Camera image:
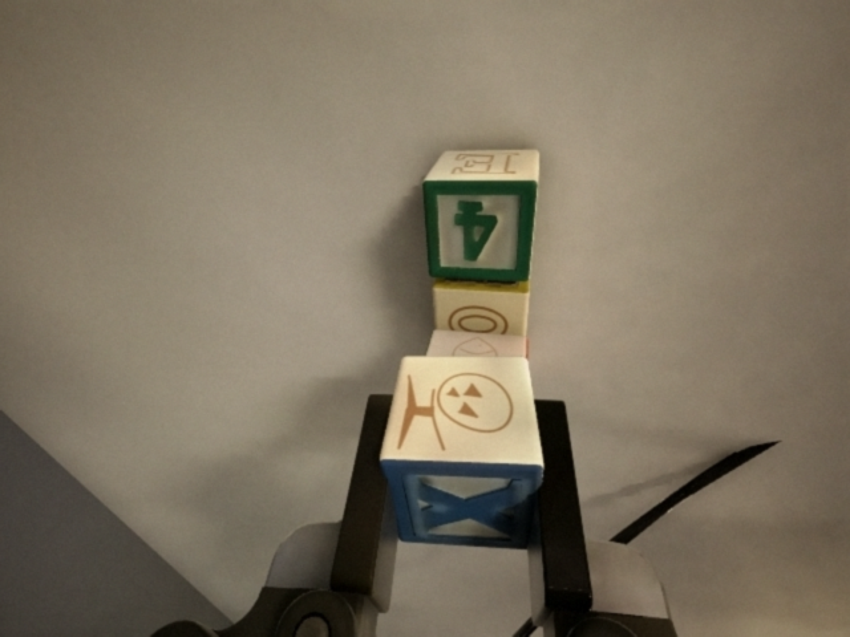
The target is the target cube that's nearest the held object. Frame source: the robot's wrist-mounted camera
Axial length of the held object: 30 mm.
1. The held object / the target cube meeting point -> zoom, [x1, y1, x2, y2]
[310, 210, 640, 540]
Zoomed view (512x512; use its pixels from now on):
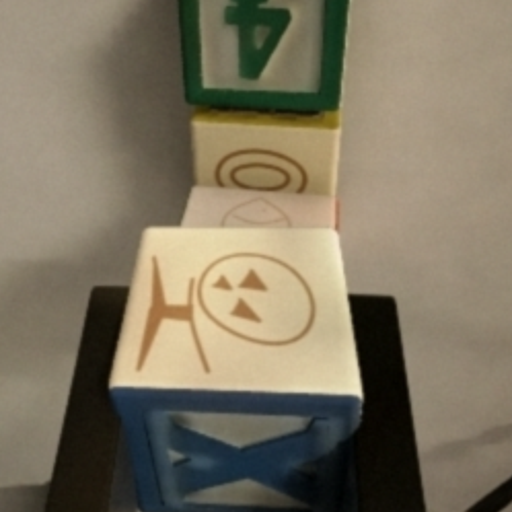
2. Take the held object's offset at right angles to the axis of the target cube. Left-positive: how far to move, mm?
0.9 mm
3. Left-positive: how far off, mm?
-0.9 mm
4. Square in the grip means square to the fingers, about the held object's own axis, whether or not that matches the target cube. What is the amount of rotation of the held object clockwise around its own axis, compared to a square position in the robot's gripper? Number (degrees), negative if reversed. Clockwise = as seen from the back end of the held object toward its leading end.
-2
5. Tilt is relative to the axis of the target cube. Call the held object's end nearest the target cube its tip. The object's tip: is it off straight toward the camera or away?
Away, by 2°.
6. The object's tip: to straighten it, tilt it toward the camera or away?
Toward, by 2°.
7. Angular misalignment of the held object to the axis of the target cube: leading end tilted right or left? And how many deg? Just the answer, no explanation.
left, 6°
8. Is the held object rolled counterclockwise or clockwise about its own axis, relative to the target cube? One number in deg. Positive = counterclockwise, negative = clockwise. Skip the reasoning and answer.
+1
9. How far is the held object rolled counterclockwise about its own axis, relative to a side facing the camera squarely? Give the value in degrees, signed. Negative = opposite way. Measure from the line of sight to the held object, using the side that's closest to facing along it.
+4
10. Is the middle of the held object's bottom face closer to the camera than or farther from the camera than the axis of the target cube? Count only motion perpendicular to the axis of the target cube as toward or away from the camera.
farther
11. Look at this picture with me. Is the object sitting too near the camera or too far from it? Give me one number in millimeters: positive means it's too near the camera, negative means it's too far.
-4.6 mm
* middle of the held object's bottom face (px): (241, 292)
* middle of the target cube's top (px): (262, 156)
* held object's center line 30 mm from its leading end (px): (235, 462)
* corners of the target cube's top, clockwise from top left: (187, 119), (341, 126), (336, 192), (193, 183)
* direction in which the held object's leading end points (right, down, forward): [0.11, -0.57, 0.81]
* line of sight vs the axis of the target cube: 35°
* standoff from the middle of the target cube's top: 33.1 mm
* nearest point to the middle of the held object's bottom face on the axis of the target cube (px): (239, 271)
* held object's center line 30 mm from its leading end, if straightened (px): (209, 461)
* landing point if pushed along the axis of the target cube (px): (263, 175)
